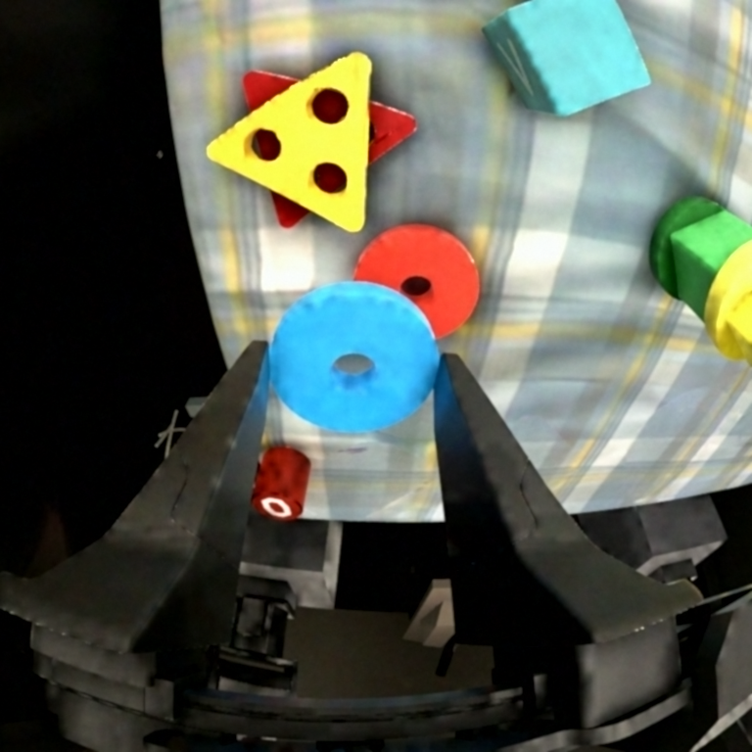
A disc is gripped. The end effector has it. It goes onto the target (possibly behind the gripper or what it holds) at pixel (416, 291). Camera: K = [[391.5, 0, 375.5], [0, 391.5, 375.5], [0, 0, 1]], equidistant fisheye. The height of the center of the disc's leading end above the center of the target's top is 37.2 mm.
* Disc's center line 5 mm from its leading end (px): (353, 366)
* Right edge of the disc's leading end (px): (434, 354)
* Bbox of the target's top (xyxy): [353, 231, 479, 342]
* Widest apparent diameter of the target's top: 126 px
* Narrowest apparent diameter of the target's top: 110 px
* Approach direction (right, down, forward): [0.05, -0.65, 0.76]
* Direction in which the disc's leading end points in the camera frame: [-0.05, -0.61, 0.79]
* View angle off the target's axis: 29°
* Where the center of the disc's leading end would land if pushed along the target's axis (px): (363, 290)

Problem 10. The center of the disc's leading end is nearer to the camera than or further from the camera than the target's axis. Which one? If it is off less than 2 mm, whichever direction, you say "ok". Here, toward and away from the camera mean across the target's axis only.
ok

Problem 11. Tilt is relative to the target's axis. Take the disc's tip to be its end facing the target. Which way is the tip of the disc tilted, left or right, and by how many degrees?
Left, 6 degrees

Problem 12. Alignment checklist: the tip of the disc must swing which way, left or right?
right

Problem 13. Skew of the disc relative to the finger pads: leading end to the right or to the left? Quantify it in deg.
0°

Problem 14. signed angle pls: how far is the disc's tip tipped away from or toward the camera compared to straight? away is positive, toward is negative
+3°

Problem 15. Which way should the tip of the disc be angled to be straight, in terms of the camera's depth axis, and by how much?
Toward the camera, 3°
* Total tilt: 6°
